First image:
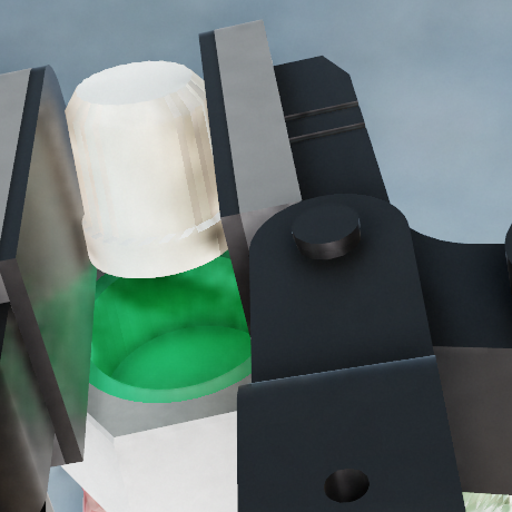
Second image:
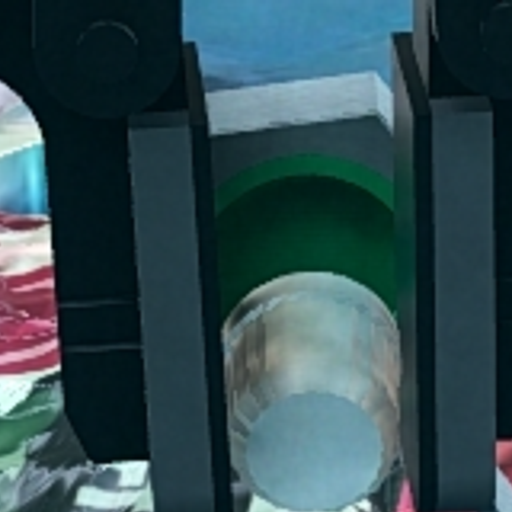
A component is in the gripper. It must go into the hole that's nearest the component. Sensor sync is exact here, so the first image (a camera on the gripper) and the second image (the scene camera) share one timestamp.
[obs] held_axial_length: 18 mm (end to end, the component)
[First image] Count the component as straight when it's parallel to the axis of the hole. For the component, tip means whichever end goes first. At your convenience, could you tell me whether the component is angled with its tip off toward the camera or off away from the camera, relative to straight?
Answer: Toward

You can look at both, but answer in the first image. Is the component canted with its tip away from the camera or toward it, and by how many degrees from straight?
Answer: Tip toward the camera, 13°

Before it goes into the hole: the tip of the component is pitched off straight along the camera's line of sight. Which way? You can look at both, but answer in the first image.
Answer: Toward the lens

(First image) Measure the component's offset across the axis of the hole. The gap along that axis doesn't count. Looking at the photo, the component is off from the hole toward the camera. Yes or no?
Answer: No
